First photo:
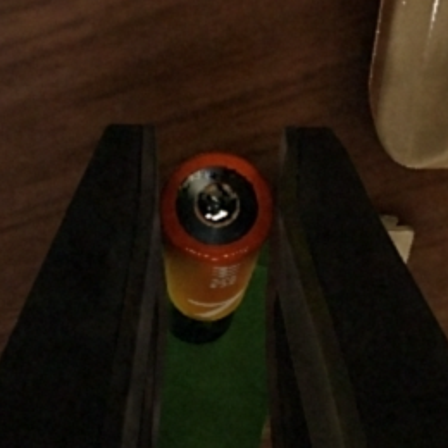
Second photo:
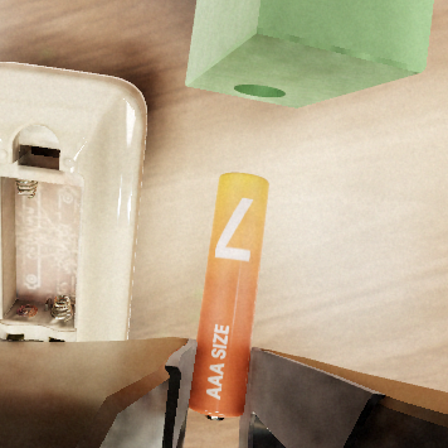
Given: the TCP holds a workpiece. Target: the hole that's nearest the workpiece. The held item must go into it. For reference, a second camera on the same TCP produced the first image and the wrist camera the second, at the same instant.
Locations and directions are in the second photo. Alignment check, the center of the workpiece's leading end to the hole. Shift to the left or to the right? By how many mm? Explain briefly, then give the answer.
Leading end at (244, 178), hole at (259, 91)
Gap along the axis ≈ 18.4 mm
Pushed straight in, it lands at (256, 87)
Its miss has a component of 3.5 px to the left
Scale that way ≈ 4.9 px/mm
Offset = 3.5 / 4.9 = 0.7 mm
Answer: 0.7 mm right
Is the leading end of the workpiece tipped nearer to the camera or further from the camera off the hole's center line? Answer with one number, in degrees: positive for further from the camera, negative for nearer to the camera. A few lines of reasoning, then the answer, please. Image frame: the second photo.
If it were straight, the workpiece would be seen about 88° from end-on
It's seen about 76° from end-on
Its tail end leans 88 - 76 = 12° nearer to the camera, so its leading end points further from the camera
Answer: 12
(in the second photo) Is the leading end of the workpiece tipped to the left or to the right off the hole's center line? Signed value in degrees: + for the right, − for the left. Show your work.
Leading end at (244, 178)
30 mm back along its center line: (224, 335)
If it were straight, that would be at (224, 329)
The difference has a component of 1.4 px to the right
At about 5.24 px/mm, that's 1.4 / 5.24 = 0.3 mm
Its tail end leans asin(0.3 / 30) = 1° that way, so its leading end points to the left
Answer: -1
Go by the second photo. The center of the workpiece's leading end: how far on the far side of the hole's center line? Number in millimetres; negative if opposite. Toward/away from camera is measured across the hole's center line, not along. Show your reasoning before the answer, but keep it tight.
The second photo: leading end at (244, 178), hole at (259, 91)
The first photo: leading end at (205, 282), hole at (197, 308)
Let g be the gap along the axis, d the offset away from the second photo's camera, and s the offset to the right in the second photo
s ≈ -0.7 mm
In the second photo it looks 17.3 mm out along the axis: 0.98 g + 0.21 d = 17.3
In the first photo it looks 3.4 mm out along the axis: 0.33 g + 0.94 d - 0.09 s = 3.4
Solving: g = 18.3 mm, d = -2.9 mm
Answer: -2.9
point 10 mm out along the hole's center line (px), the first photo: (198, 284)
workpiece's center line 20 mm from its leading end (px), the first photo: (209, 253)
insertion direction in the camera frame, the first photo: [0.06, 0.43, 0.90]
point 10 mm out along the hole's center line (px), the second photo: (253, 139)
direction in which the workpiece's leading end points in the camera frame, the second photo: [0.13, -0.96, 0.24]
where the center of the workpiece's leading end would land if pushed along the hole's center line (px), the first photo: (203, 327)
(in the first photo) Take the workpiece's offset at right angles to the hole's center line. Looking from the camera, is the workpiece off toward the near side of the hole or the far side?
Near side
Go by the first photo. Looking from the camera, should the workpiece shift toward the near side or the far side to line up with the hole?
Far side
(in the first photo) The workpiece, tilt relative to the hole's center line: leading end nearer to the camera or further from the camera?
further
